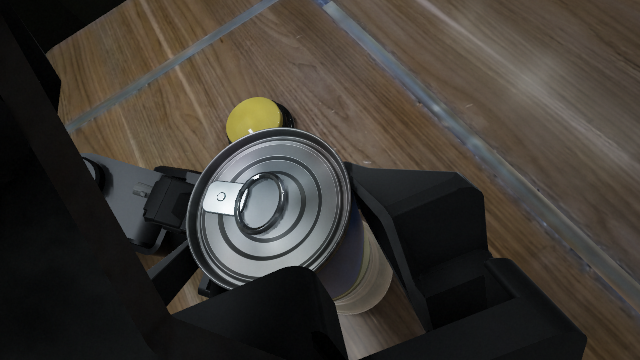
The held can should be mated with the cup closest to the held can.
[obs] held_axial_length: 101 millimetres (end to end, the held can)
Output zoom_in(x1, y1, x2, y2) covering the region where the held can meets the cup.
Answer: zoom_in(200, 160, 390, 350)
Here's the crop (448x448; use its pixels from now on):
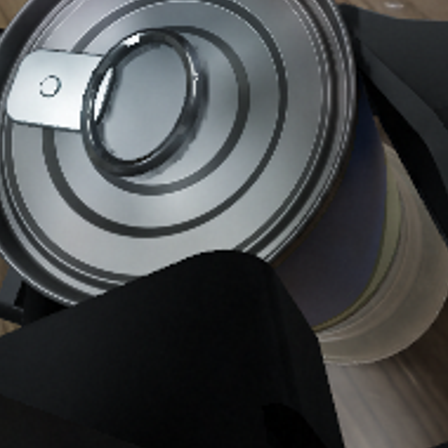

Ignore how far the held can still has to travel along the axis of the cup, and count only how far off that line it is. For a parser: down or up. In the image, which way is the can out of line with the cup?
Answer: up

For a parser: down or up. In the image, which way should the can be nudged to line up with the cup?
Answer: down

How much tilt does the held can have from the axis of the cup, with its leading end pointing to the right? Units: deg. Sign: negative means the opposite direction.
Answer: +1.3

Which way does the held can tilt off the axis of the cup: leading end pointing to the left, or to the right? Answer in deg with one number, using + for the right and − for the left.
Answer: +1.3

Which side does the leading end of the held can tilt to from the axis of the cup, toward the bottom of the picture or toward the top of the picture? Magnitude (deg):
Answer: 4.5° down

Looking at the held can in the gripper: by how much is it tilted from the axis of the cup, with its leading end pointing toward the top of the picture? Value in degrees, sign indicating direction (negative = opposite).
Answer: -4.5
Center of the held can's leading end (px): (290, 216)
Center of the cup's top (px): (302, 224)
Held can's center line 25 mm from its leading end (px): (269, 197)

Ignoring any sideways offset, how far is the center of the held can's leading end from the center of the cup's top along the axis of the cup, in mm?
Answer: Can't tell exactly from nearly end-on: probably 0 to 10 mm. A look from the side would help.
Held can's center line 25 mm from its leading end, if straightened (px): (271, 205)
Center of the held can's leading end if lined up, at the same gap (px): (297, 221)
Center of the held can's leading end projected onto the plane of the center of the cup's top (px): (295, 218)
